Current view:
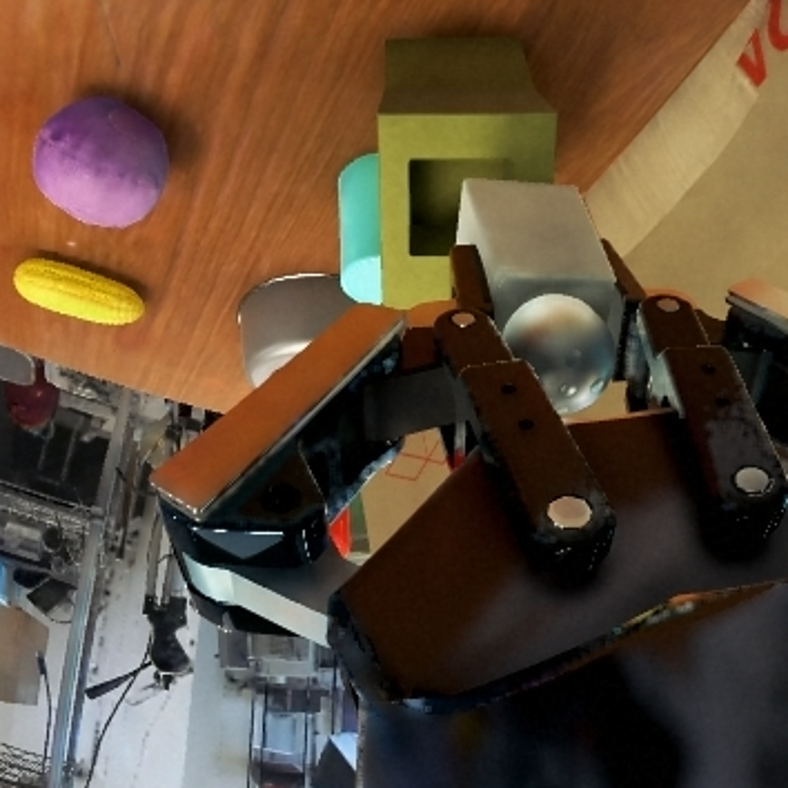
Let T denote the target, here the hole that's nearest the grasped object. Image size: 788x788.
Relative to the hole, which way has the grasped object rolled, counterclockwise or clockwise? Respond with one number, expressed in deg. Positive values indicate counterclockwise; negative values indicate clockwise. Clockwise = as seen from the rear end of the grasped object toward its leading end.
-5

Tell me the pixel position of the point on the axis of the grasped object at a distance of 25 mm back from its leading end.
(526, 271)

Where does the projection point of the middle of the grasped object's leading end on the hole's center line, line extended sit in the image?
(465, 240)

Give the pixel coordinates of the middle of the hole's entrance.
(460, 208)

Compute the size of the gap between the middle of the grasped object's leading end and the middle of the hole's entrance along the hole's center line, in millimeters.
27.2

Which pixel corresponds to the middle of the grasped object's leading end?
(513, 234)

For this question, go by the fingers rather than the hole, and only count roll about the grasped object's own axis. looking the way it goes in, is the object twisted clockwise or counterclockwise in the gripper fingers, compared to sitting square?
clockwise

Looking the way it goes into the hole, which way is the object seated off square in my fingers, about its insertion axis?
Clockwise

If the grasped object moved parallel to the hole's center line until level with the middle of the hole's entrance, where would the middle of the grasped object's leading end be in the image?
(503, 204)

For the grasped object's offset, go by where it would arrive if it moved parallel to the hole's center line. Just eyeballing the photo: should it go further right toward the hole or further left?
It should go further left.

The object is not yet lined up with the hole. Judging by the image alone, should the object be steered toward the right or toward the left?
Toward the left
